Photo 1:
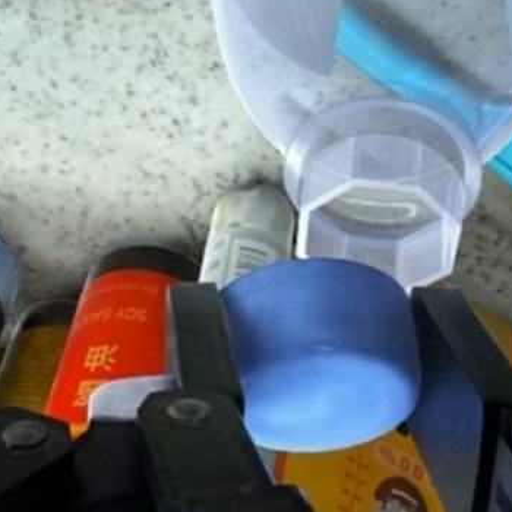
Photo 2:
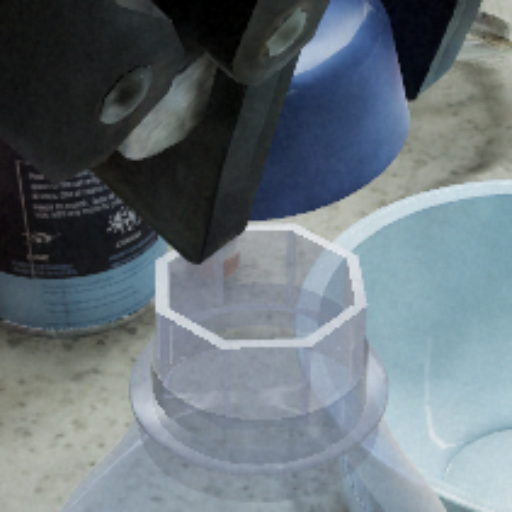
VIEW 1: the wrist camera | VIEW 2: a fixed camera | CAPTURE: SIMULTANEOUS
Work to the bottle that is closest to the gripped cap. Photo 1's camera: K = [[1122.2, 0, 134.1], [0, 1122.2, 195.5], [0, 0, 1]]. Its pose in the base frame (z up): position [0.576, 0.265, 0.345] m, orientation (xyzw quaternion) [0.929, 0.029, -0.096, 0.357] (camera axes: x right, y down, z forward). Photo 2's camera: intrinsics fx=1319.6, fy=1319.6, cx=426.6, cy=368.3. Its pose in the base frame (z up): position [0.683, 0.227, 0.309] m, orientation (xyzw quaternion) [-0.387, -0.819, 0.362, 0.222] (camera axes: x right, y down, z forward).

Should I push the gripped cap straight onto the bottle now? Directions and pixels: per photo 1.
Not yet. Swing the gripped cap's tail end 11.1° left and 7.6° closer to the camera, pivoting on its leading end. Move the gripped cap 9.7 mm right and 5.3 mm closer to the camera. Then slide it straight on.
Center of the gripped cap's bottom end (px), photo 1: (306,319)
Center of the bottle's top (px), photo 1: (376,241)
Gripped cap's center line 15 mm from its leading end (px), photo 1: (316,404)
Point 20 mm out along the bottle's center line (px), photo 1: (370,335)
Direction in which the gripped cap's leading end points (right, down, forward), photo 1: [0.00, -0.75, 0.66]
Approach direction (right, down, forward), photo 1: [0.20, -0.66, 0.73]
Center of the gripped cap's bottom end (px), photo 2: (279,139)
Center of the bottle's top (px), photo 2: (260,282)
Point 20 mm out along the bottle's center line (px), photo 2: (261,138)
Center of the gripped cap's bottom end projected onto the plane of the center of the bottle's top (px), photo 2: (277,232)
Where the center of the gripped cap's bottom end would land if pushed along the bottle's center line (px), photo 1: (313,258)
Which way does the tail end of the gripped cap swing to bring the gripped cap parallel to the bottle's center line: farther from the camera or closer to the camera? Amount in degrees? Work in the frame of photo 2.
Farther, 3.9°
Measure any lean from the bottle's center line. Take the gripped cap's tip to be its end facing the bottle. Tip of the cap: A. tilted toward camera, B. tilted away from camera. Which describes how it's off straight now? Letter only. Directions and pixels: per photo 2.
B
